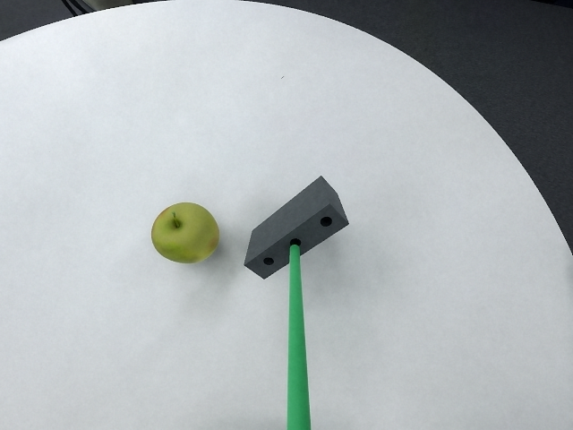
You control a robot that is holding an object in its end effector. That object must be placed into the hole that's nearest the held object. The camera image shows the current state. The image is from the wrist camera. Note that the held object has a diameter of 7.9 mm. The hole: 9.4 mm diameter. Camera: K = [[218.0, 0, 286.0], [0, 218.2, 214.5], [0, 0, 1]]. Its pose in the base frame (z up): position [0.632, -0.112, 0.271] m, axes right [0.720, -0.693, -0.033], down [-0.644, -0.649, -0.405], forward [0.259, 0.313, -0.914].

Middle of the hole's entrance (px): (295, 242)
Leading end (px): (294, 248)
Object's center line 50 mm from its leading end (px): (295, 290)
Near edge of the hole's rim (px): (295, 238)
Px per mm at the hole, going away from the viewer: 0.9
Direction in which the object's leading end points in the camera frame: [0.02, -0.36, 0.93]
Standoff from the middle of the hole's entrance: 0.0065 m
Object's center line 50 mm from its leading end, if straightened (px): (295, 303)
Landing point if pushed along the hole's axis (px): (294, 243)
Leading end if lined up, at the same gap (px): (295, 248)

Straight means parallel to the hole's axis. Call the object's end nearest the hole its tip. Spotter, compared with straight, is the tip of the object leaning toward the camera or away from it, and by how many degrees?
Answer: Away from the camera, 12°

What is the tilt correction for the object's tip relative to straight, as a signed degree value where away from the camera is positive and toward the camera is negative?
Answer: -12°

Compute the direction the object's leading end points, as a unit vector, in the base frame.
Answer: [0.49, 0.51, -0.71]

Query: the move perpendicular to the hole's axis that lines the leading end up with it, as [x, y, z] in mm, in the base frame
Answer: [0.9, -0.2, 0.7]

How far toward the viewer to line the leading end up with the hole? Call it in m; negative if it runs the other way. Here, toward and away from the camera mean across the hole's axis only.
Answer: 0.0009
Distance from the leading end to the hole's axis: 0.0012 m
